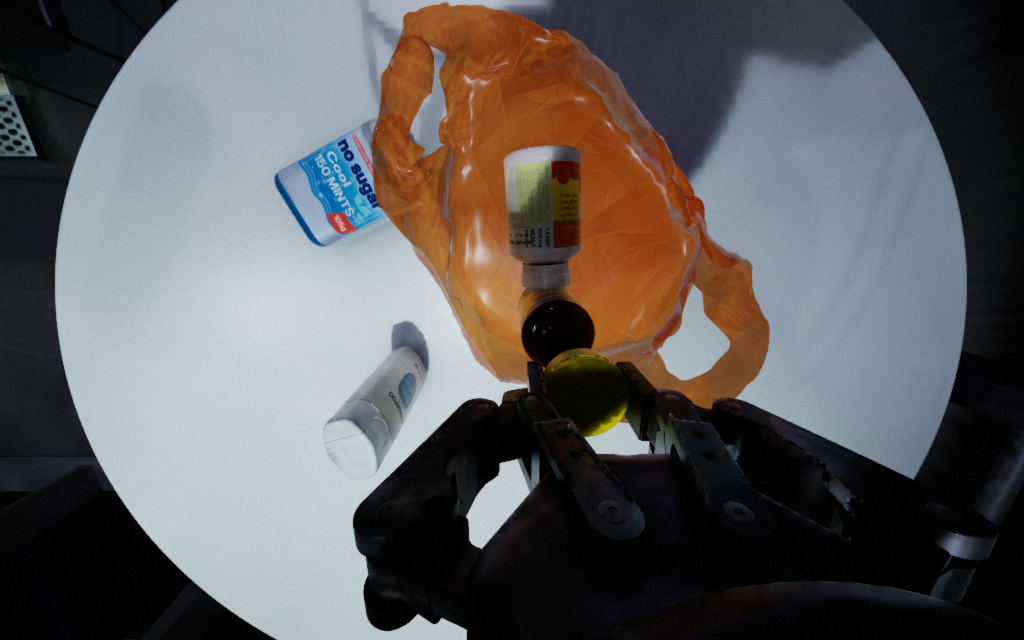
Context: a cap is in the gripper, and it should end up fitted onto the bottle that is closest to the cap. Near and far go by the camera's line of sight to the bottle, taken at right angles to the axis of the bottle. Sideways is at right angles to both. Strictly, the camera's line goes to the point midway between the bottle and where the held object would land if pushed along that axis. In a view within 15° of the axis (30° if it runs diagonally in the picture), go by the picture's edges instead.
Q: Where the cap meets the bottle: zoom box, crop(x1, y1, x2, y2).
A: crop(490, 280, 670, 460)
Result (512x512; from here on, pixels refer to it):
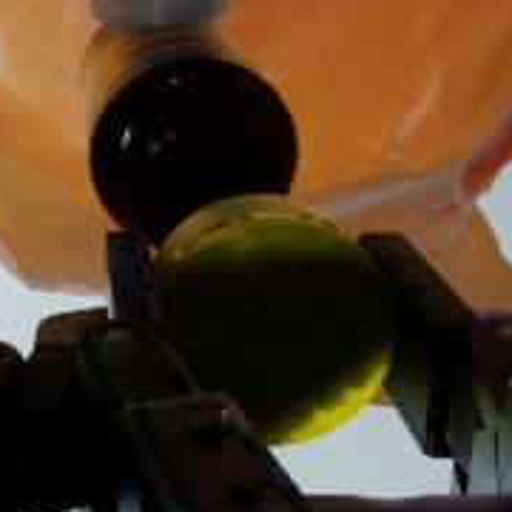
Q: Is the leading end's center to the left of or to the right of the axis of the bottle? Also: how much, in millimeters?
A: right, 1 mm
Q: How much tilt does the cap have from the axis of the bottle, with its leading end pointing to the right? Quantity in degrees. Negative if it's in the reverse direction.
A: -1
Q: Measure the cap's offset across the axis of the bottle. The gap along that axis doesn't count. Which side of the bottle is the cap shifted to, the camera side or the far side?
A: The far side, 5 mm.
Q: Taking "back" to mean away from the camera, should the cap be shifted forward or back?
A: forward
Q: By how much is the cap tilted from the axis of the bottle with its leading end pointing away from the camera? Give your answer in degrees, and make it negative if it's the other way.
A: +4
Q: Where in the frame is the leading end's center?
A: (255, 300)
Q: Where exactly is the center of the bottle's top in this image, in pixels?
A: (210, 199)
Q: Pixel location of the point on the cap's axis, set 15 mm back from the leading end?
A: (275, 342)
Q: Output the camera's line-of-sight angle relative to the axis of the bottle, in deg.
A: 25°
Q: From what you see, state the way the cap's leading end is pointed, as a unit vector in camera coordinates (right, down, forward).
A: [0.00, -0.24, 0.97]
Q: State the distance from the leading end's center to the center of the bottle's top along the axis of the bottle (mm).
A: 36 mm
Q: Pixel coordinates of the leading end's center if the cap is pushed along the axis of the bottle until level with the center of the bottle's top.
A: (221, 216)
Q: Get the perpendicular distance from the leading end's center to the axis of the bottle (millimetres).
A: 5 mm
